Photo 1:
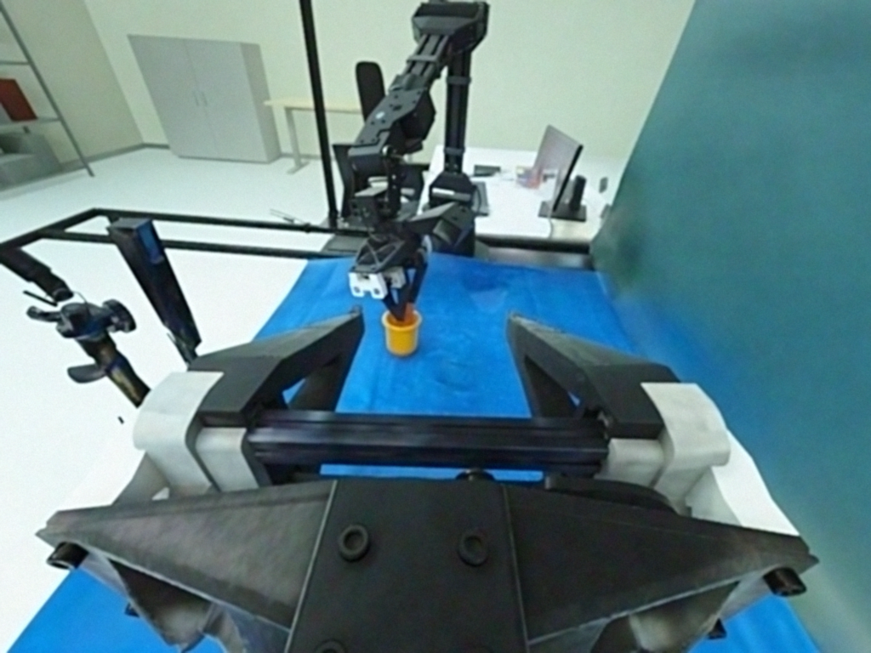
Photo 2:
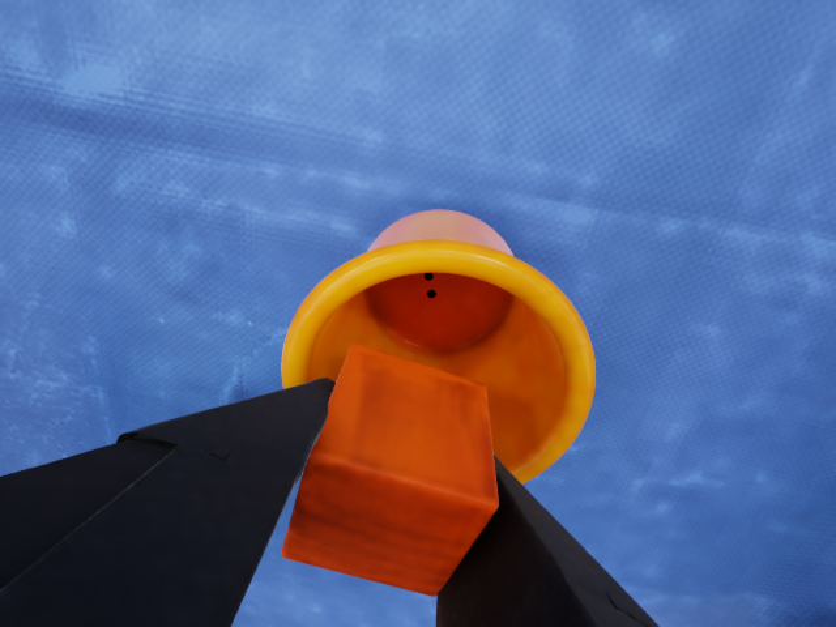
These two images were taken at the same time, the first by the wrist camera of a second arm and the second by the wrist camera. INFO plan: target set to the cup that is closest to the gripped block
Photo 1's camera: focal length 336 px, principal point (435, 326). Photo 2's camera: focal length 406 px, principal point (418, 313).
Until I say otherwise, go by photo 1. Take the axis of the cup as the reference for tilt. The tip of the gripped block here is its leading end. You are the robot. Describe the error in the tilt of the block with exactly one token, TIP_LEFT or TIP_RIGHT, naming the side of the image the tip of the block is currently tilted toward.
TIP_LEFT
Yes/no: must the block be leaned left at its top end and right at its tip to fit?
yes
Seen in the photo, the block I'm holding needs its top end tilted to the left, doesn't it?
Yes
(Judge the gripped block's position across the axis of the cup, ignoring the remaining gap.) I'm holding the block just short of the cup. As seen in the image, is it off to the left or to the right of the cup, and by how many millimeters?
To the right, 2.9 mm
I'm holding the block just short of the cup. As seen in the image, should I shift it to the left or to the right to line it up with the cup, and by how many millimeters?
To the left, 2.9 mm
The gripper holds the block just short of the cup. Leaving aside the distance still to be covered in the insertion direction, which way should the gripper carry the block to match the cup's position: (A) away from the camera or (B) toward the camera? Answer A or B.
A
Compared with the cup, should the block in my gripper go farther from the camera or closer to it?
It should go farther from the camera.
